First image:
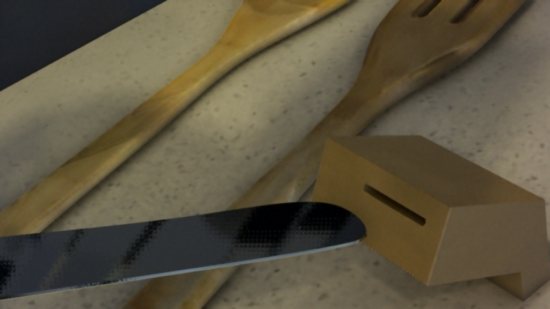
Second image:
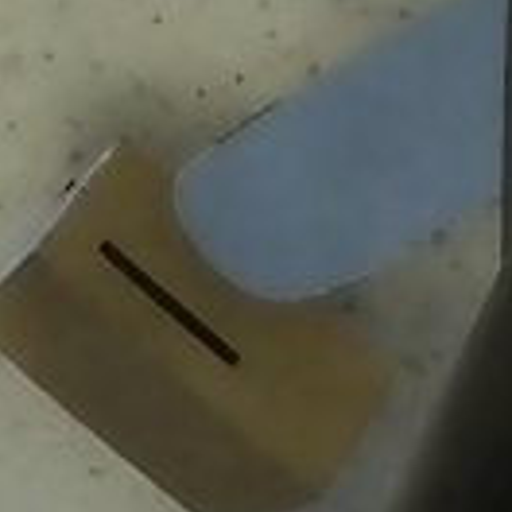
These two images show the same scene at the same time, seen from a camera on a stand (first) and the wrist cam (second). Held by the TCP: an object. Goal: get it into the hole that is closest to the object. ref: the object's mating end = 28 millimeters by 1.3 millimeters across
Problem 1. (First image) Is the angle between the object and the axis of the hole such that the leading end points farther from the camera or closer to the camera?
Closer

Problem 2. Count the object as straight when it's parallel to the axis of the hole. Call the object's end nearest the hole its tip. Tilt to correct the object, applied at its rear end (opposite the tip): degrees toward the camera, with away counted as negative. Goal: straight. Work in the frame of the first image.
6.5°

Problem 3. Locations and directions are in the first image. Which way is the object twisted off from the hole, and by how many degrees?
Clockwise, 4.3°

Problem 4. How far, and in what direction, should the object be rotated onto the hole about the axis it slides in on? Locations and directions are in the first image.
4.3 degrees counterclockwise

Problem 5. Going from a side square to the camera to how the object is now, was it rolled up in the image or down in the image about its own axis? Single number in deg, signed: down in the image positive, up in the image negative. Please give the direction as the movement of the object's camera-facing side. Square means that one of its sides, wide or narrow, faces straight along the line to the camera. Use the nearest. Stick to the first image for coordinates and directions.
35.6

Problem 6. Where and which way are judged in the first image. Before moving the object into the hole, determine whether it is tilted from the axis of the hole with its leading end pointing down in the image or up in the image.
Up

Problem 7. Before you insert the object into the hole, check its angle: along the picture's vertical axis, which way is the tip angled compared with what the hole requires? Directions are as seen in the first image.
Up

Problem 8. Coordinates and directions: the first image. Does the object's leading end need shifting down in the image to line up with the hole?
No

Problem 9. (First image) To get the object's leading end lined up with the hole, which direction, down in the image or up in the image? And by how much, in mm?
Up, 3 mm
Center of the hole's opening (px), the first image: x=393, y=204
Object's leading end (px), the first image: x=357, y=217
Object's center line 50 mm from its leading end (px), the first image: x=223, y=240
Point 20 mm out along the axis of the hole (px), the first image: x=349, y=207
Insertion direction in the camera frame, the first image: [0.76, -0.02, 0.65]
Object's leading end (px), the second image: x=207, y=259
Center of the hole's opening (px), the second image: x=170, y=304
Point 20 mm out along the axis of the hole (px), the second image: x=212, y=273
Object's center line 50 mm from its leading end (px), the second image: x=373, y=152
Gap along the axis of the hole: 17 mm
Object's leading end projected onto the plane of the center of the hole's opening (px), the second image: x=172, y=286
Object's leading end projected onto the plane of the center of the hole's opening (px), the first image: x=394, y=214
